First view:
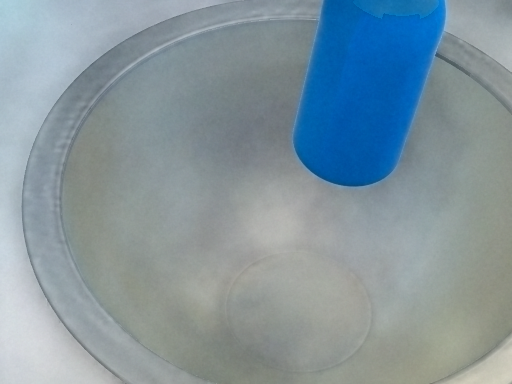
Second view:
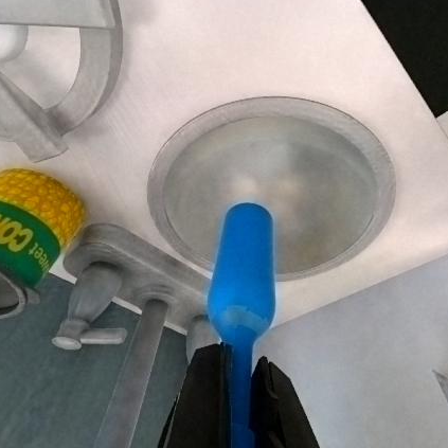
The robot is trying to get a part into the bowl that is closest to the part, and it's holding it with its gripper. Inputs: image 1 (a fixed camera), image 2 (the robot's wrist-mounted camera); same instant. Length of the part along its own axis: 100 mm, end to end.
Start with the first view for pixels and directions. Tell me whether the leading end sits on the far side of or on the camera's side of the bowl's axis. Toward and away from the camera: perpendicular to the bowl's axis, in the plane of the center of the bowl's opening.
Far side

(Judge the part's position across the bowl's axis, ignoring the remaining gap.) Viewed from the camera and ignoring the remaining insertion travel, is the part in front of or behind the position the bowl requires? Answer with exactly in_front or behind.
behind

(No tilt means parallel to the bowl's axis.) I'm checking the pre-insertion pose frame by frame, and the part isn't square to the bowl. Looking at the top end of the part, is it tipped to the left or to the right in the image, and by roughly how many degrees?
To the right, about 5°

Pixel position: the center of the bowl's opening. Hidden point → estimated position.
(309, 186)

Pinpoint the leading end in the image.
(345, 148)

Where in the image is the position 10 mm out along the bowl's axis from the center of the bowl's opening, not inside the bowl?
(312, 163)

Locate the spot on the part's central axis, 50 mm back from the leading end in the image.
(381, 21)

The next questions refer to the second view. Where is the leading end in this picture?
(248, 219)

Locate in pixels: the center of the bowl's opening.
(268, 213)

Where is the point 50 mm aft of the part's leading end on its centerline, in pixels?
(242, 295)

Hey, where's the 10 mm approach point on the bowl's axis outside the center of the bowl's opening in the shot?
(269, 224)

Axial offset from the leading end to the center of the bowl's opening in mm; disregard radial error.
6.7 mm

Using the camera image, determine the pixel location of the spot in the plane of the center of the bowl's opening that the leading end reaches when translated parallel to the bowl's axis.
(249, 212)

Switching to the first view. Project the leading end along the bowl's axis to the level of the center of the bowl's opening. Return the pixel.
(342, 163)
